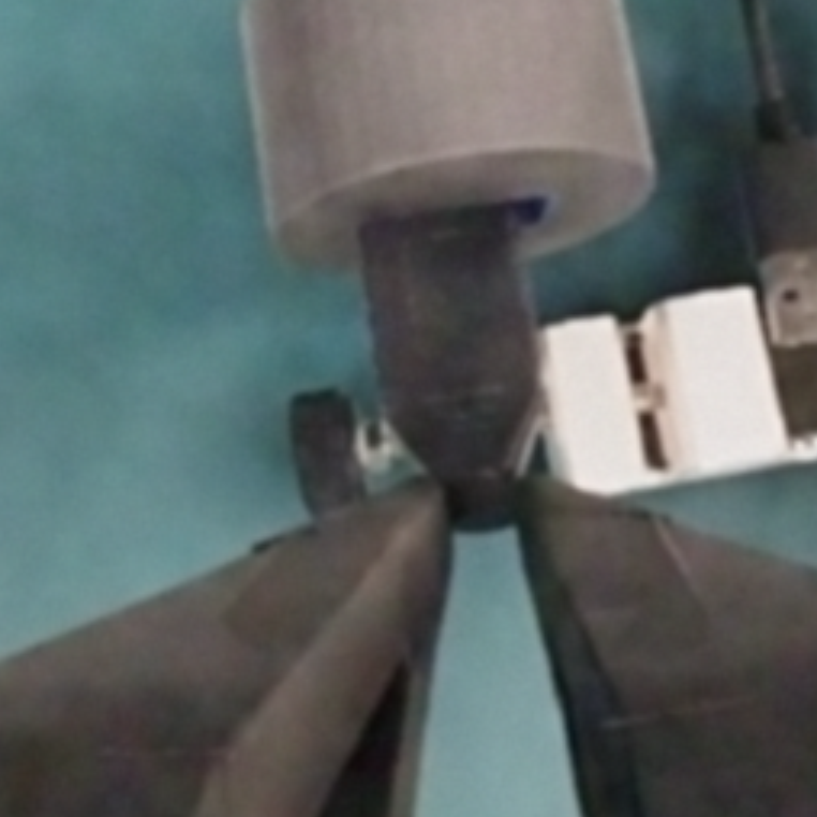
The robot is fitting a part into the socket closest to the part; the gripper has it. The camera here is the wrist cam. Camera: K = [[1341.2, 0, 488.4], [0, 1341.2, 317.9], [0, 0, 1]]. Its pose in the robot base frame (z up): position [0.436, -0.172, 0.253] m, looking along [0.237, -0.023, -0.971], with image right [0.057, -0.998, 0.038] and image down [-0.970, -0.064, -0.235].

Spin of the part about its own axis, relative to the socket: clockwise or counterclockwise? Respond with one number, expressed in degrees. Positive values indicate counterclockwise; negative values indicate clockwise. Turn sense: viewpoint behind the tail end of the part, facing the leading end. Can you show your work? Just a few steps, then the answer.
Across its leading end, its midline runs from [357, 238] to [511, 216]
Matched to the socket, that would run from [357, 237] to [511, 217]
So it's rolled about 2° counterclockwise
So: 2

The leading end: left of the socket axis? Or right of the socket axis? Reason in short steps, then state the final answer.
Leading end at [434, 227], socket at [465, 220]
Gap along the axis ≈ 1.4 mm
Pushed straight in, it lands at [432, 215]
Its miss has a component of 31.1 px left
Scale that way ≈ 8.79 px/mm
Offset = 31.1 / 8.79 = 3.5 mm
So: left

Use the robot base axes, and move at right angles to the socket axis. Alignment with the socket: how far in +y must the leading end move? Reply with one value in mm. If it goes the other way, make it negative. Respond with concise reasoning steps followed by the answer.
Move right ≈ 3.5 mm, along [0.22, -0.97, 0.06]
Move away from the camera ≈ 3.9 mm, along [0.01, -0.06, -1.00]
y: 3.5 × -0.97 + 3.9 × -0.06 = -3.6 mm
So: -3.6

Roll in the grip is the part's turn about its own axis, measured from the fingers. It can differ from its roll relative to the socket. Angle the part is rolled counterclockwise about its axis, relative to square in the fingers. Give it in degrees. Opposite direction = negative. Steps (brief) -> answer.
Across its leading end, its midline runs from [357, 238] to [511, 216]
Square in the fingers, that would run from [358, 241] to [510, 214]
So it's rolled about 4° clockwise
So: -4

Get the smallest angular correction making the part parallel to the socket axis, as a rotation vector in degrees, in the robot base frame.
[2, -11, 0]

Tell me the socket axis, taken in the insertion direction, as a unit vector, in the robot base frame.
[0.98, 0.22, 0.00]

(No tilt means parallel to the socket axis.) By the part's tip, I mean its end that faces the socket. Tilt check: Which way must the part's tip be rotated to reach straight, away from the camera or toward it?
The tip must be rotated 11° toward the camera.

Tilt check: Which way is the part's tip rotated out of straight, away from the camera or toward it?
The tip is rotated 11° away from the camera.

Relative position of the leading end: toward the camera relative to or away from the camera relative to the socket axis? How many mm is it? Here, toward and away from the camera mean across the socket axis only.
toward, 3.9 mm

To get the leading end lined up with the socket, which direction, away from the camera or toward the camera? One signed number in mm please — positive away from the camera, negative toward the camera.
3.9

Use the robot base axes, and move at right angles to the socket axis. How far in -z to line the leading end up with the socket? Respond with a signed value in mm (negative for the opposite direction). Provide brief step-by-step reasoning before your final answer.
Move right ≈ 3.5 mm, along [0.22, -0.97, 0.06]
Move away from the camera ≈ 3.9 mm, along [0.01, -0.06, -1.00]
z: 3.5 × 0.06 + 3.9 × -1.0 = -3.7 mm
So: 3.7
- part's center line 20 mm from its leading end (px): [461, 392]
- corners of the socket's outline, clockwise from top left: [381, 218], [550, 194], [542, 223], [383, 245]
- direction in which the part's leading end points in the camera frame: [-0.16, -0.90, 0.41]
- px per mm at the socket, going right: 8.7
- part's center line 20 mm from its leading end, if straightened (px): [462, 401]
